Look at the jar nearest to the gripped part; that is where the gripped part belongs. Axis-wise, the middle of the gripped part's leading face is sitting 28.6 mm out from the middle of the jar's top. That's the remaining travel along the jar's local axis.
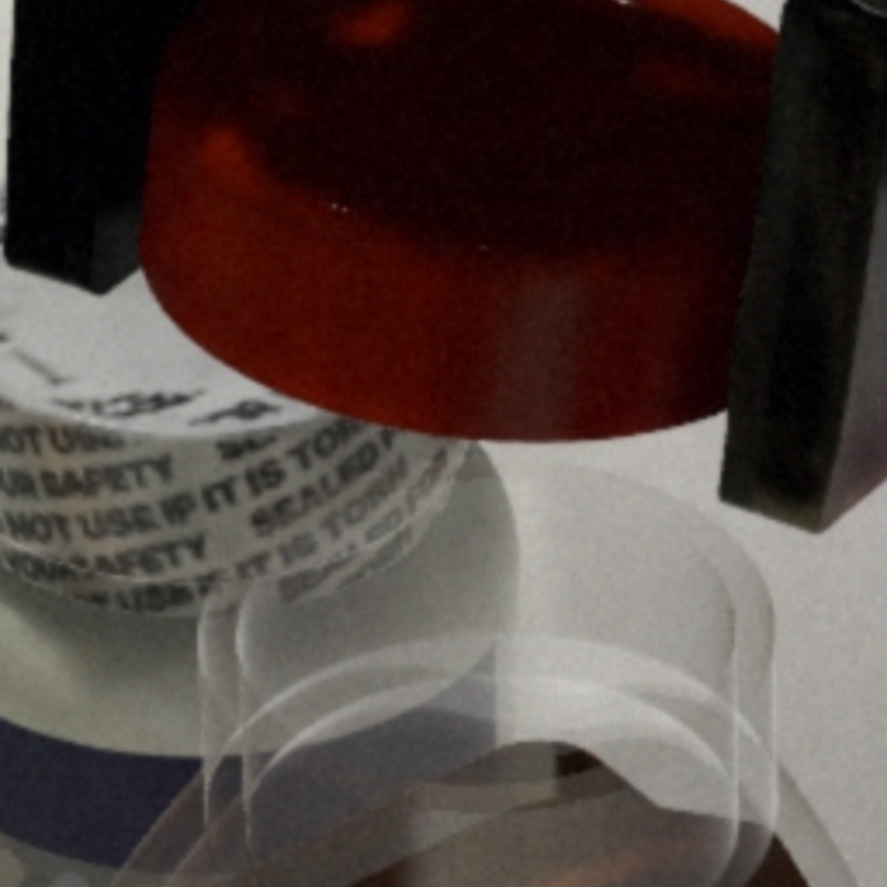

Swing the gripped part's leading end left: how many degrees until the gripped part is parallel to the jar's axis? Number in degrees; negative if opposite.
-7
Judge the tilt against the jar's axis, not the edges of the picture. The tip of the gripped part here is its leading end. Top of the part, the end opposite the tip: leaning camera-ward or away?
Away
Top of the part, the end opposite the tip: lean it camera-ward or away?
Camera-ward
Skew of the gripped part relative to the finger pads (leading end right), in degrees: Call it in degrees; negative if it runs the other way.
0
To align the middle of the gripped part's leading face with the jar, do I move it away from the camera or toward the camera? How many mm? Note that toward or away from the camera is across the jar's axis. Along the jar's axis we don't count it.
away, 0.3 mm
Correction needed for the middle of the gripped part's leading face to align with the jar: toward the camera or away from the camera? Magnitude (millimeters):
away, 0.3 mm
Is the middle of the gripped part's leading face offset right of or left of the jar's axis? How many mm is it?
right, 0.4 mm
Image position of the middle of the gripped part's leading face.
(482, 276)
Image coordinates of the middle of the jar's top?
(486, 626)
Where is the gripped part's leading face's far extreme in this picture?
(472, 116)
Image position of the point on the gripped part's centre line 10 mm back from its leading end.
(496, 138)
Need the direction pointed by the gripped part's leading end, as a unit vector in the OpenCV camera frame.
[-0.09, 0.87, 0.49]
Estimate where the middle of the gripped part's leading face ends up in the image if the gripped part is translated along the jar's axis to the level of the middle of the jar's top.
(492, 628)
